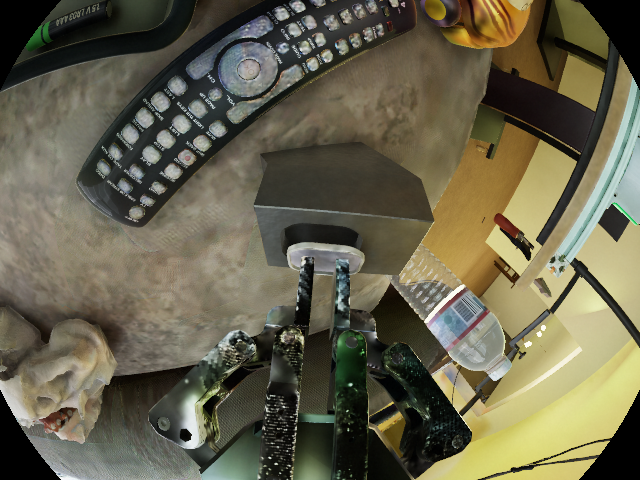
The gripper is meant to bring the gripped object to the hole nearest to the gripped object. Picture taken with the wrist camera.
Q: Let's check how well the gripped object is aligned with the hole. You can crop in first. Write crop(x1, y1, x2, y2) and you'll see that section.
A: crop(240, 150, 420, 330)
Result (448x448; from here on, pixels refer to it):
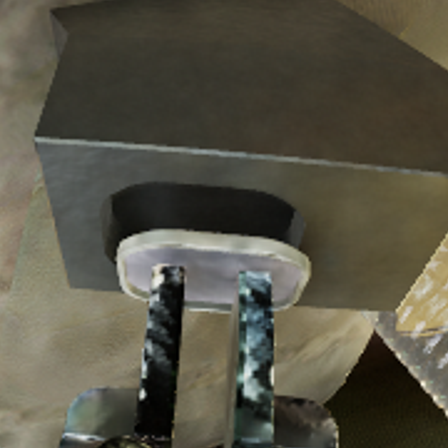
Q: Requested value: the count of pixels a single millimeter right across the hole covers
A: 4.7
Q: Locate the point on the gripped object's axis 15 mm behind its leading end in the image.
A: (207, 334)
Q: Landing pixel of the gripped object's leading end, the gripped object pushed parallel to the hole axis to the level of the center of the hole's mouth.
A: (212, 256)
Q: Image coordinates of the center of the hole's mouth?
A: (200, 240)
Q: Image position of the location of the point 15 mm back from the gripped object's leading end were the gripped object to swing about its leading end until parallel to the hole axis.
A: (208, 331)
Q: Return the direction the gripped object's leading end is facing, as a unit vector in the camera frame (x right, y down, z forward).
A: [0.08, -0.88, 0.47]
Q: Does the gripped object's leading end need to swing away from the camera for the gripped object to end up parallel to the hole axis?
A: yes
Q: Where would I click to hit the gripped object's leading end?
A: (212, 269)
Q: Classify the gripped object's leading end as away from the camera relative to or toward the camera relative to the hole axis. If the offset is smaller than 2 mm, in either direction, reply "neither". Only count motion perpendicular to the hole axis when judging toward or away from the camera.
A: away
